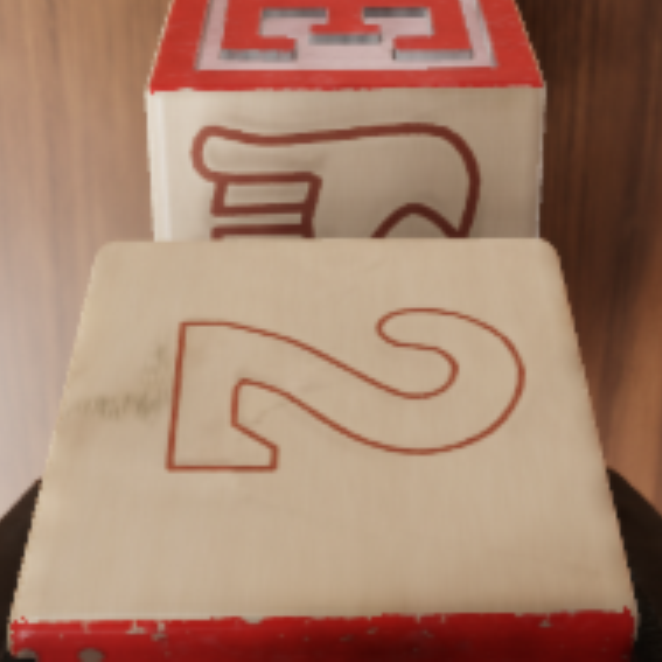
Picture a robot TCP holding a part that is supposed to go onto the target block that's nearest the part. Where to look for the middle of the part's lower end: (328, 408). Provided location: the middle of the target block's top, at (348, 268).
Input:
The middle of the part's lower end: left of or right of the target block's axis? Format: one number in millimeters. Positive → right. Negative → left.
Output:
-1.6
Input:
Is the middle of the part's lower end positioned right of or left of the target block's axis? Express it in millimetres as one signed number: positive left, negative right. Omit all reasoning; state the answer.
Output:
1.6
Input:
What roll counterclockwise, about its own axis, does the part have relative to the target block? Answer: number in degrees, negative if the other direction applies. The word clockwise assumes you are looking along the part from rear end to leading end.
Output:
-1
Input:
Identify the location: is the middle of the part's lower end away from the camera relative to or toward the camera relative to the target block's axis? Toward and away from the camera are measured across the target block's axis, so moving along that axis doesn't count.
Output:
Away
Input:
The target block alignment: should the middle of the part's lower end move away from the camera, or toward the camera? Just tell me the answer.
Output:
Toward
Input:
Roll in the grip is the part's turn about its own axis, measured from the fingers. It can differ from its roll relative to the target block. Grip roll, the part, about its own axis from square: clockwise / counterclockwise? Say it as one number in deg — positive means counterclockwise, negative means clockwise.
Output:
1
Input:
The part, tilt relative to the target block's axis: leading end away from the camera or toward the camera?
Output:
Toward
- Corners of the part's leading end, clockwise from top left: (94, 235), (558, 232), (527, 555), (124, 562)
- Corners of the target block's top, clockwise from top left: (142, 88), (548, 83), (531, 428), (163, 437)
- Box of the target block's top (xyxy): [142, 83, 548, 437]
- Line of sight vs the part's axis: 43 degrees
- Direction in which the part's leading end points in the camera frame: [-0.05, -0.47, 0.88]
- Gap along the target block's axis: 11.3 mm
